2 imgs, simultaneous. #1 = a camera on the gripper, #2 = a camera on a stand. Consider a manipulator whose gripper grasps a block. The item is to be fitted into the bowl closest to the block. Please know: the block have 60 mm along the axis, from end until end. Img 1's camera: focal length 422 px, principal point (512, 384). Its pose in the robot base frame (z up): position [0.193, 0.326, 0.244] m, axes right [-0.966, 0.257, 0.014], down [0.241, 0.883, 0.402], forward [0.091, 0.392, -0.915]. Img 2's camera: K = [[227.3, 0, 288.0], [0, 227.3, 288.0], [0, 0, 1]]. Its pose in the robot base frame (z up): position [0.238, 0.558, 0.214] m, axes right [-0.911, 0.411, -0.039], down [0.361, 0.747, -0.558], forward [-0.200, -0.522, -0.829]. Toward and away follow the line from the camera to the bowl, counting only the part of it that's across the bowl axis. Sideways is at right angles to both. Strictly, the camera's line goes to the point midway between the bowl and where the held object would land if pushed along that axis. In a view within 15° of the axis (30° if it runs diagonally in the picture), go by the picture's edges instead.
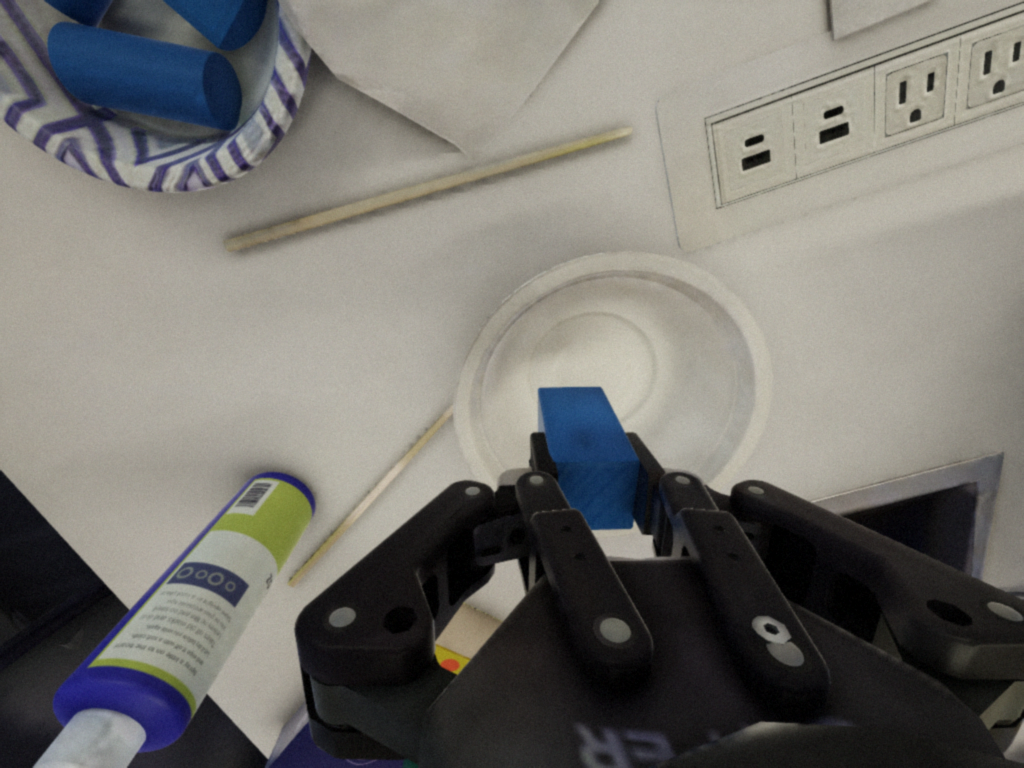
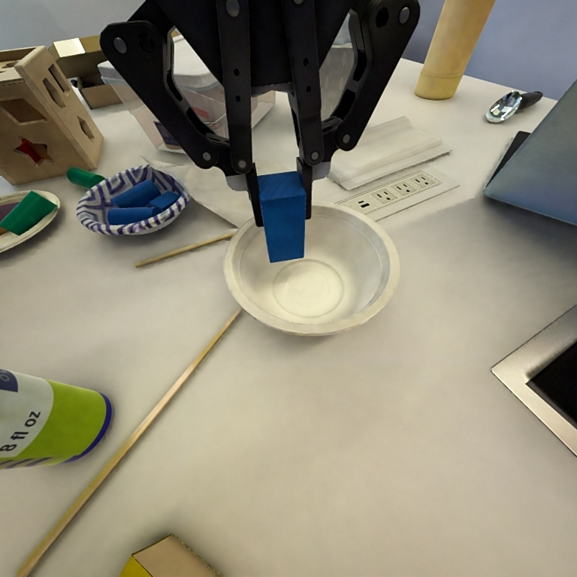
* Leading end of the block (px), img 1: (568, 414)
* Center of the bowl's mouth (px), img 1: (612, 414)
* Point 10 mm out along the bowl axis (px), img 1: (616, 424)
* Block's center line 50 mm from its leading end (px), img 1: (588, 478)
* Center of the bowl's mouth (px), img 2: (309, 253)
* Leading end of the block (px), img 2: (284, 248)
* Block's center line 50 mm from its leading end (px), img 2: (280, 198)
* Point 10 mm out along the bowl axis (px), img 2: (310, 245)
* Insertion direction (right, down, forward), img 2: [0.04, 0.56, 0.83]
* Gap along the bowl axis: 7 mm
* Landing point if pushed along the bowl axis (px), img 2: (284, 253)
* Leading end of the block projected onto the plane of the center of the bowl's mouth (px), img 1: (566, 408)
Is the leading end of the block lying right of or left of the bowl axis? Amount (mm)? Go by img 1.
Left, 19 mm
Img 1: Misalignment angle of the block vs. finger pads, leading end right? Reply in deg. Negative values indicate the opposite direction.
-1
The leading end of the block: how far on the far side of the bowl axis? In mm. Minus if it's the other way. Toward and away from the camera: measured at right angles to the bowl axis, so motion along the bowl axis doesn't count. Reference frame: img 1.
-12
